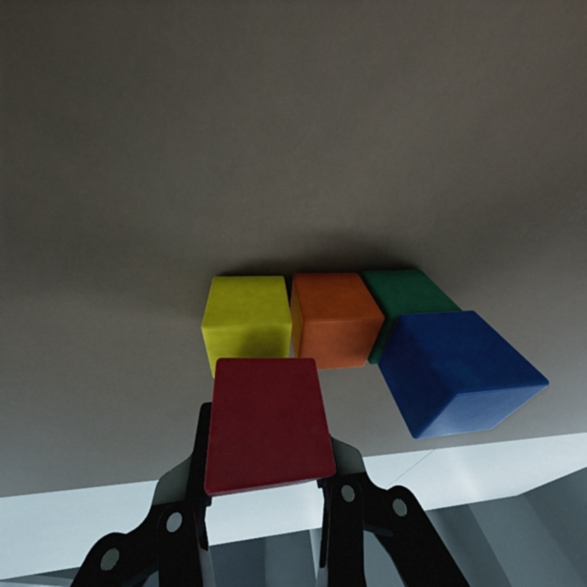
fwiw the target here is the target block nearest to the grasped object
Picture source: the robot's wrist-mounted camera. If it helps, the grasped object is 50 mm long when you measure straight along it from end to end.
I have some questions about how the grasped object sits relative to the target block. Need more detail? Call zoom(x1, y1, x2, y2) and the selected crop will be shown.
zoom(150, 300, 390, 540)
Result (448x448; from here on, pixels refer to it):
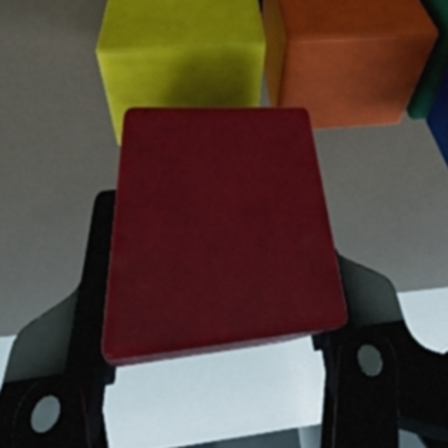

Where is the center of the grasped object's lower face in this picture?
x=208, y=141

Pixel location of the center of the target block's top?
x=186, y=101

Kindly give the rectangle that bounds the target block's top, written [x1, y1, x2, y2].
[94, 44, 266, 149]

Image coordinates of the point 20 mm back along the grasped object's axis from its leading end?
x=210, y=212

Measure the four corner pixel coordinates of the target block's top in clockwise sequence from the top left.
x=94, y=51, x=266, y=44, x=256, y=139, x=117, y=149

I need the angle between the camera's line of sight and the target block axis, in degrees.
52

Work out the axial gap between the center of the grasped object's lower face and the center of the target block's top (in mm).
14.1

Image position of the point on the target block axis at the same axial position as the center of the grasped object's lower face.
x=185, y=139

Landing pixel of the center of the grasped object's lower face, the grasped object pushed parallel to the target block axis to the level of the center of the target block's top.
x=207, y=103

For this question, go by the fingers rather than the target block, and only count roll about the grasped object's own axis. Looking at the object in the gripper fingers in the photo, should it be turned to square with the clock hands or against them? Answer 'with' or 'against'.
against

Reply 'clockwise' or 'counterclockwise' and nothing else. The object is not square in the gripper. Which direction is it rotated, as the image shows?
clockwise

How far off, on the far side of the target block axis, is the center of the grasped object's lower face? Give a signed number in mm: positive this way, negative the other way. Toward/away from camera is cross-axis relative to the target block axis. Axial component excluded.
1.8

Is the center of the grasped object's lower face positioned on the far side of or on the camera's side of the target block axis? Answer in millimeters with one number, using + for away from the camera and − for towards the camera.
1.8

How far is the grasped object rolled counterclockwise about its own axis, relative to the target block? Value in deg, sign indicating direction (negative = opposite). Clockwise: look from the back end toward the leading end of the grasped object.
-9

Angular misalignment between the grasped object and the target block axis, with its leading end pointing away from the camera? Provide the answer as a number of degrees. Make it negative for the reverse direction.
-11

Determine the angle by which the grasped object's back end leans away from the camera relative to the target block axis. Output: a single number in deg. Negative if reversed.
11

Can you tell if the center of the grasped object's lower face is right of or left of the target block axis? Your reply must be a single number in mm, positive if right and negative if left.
6.9
